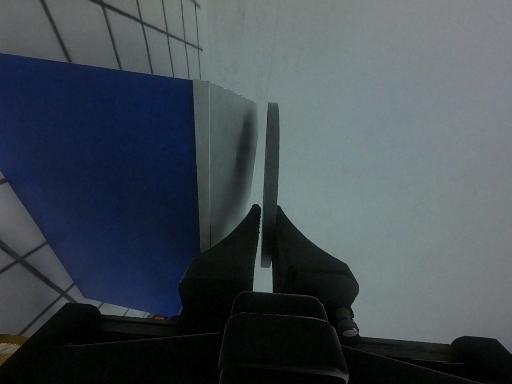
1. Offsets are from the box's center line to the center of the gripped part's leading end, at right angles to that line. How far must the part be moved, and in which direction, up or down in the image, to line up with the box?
10 mm down
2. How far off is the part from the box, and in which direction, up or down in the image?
10 mm up
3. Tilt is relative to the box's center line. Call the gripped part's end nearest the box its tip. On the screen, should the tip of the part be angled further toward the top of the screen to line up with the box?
Yes
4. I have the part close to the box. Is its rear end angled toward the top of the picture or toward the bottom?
Top
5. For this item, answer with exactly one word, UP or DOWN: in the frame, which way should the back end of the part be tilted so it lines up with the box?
DOWN
